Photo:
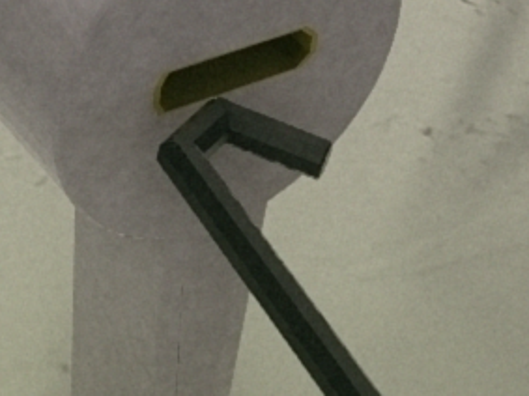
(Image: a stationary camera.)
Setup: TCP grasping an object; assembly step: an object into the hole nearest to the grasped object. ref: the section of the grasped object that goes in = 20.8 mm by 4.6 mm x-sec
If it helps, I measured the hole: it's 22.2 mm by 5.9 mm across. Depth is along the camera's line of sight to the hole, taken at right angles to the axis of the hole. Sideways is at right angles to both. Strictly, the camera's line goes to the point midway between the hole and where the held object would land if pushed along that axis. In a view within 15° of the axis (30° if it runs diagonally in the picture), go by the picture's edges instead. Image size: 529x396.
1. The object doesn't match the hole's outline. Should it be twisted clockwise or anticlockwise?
anticlockwise

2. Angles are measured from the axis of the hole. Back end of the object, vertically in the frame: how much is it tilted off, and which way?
6°, down

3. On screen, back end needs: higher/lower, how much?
Higher, 6°

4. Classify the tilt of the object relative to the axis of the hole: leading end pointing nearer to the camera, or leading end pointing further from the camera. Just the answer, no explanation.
further

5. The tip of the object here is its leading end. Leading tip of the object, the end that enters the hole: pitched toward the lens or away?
Away

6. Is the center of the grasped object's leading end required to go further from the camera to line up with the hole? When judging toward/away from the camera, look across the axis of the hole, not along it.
yes

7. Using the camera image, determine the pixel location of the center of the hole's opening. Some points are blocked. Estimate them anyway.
(237, 69)

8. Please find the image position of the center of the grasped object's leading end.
(207, 106)

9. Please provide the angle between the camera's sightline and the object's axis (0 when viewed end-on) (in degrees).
50 deg

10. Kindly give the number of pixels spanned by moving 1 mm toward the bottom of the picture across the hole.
8.3

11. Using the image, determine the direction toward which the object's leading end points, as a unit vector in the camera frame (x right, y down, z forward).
[-0.46, -0.54, 0.71]

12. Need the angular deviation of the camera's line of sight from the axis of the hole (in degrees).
51 deg

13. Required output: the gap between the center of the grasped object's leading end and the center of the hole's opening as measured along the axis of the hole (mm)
4 mm

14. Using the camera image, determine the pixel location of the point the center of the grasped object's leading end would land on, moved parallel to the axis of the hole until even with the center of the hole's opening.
(187, 86)

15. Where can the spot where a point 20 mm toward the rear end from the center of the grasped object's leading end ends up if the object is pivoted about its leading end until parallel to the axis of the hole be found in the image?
(306, 205)
